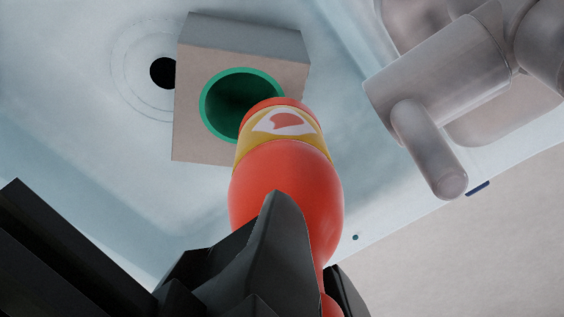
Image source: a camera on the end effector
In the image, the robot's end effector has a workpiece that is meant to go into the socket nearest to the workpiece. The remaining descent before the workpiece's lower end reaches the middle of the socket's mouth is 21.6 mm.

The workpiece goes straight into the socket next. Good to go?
No. Swing the workpiece's back end 12 degrees further from the camera, pivoting on its leading end. Move the workpiece 14.9 mm to the left and 1.9 mm nearer to the camera. Then slide it straight in.
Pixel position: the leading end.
(279, 135)
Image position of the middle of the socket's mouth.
(243, 108)
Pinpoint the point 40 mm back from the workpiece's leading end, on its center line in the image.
(283, 178)
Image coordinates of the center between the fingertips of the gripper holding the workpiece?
(273, 276)
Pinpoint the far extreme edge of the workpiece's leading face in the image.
(280, 172)
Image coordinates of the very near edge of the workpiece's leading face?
(278, 95)
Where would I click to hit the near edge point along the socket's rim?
(240, 72)
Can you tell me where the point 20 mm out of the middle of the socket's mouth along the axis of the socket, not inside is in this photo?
(242, 131)
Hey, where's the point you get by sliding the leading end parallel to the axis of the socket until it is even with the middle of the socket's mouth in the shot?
(276, 110)
